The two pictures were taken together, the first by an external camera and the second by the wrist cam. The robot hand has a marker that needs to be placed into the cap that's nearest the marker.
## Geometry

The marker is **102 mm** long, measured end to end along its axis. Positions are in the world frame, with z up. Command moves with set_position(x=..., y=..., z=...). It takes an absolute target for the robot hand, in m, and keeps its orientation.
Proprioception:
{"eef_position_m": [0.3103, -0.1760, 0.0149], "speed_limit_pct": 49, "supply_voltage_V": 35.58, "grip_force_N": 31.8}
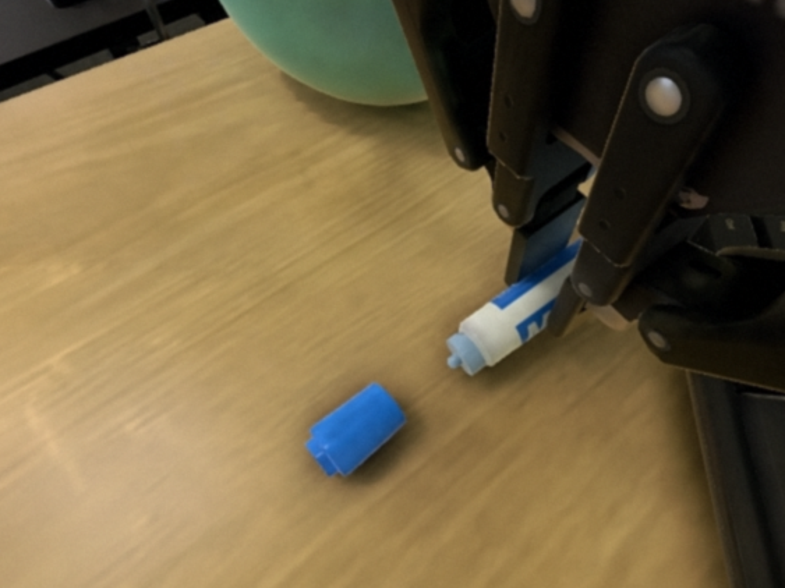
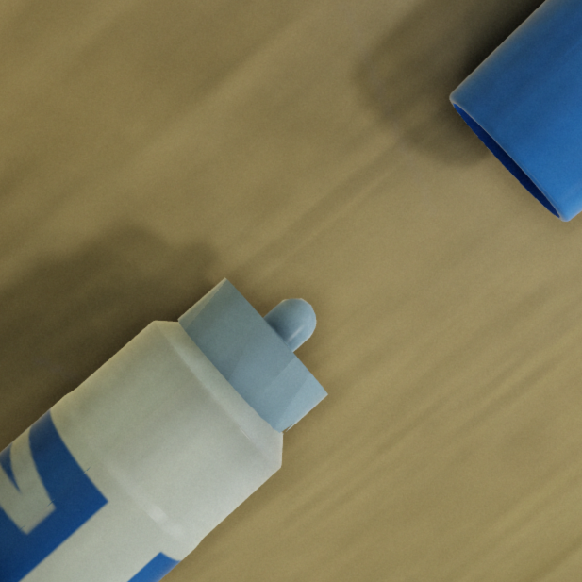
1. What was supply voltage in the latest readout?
35.58 V
